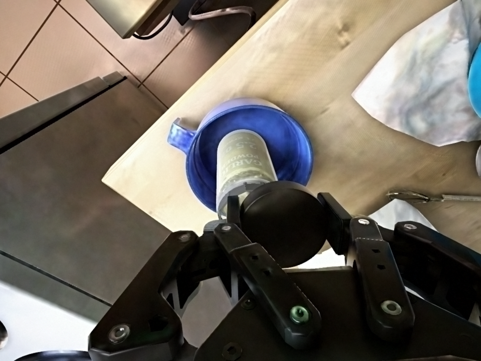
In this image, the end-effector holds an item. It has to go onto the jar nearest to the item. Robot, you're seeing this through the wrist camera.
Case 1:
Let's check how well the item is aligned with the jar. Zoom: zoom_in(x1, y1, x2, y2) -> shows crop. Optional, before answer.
zoom_in(200, 140, 380, 320)
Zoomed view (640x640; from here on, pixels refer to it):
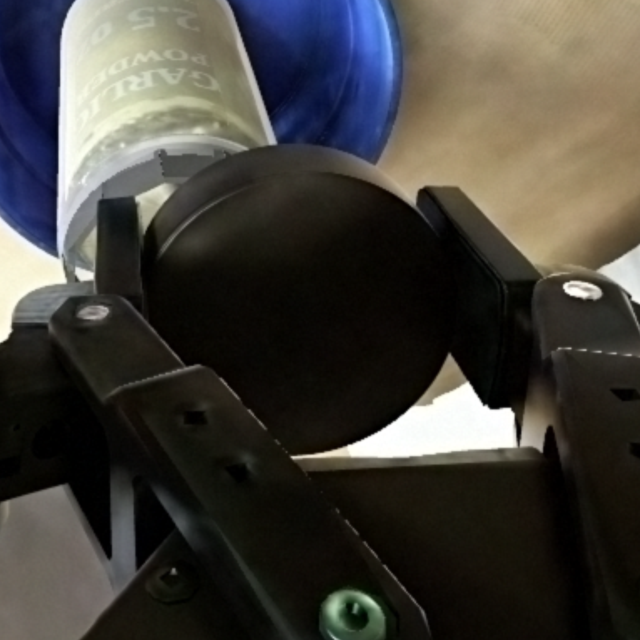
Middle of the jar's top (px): [186, 277]
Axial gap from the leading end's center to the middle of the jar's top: 15 mm
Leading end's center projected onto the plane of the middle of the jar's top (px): [268, 233]

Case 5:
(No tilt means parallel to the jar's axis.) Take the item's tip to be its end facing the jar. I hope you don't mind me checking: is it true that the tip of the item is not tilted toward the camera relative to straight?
Yes
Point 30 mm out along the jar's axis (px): [208, 394]

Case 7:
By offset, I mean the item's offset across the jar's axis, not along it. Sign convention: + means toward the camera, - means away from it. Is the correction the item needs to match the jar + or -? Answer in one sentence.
The correction is -.

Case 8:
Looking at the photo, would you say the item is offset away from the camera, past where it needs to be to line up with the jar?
No
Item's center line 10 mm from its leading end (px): [296, 312]
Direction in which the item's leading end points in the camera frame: [-0.06, -0.33, 0.94]
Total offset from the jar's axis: 18 mm
